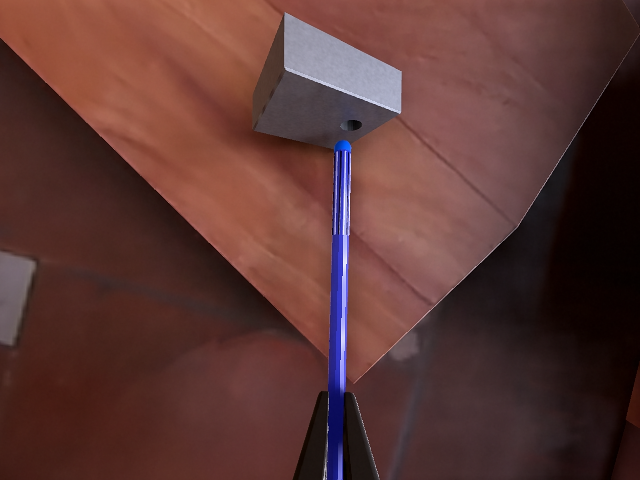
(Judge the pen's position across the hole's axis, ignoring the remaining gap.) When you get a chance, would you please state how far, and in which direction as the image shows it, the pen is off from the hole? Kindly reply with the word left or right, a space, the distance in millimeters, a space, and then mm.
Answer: left 3 mm
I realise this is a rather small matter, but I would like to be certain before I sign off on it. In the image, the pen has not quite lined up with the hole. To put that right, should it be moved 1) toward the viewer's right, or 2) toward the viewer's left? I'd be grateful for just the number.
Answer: 1
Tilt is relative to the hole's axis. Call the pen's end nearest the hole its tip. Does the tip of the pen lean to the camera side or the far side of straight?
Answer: It leans to the far side, by 4°.
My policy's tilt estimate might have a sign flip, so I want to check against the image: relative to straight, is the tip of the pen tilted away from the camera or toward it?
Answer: The tip is tilted away from the camera.
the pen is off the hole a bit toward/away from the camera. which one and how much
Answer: away, 5 mm
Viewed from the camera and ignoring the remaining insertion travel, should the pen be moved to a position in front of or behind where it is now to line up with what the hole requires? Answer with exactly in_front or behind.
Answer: in_front
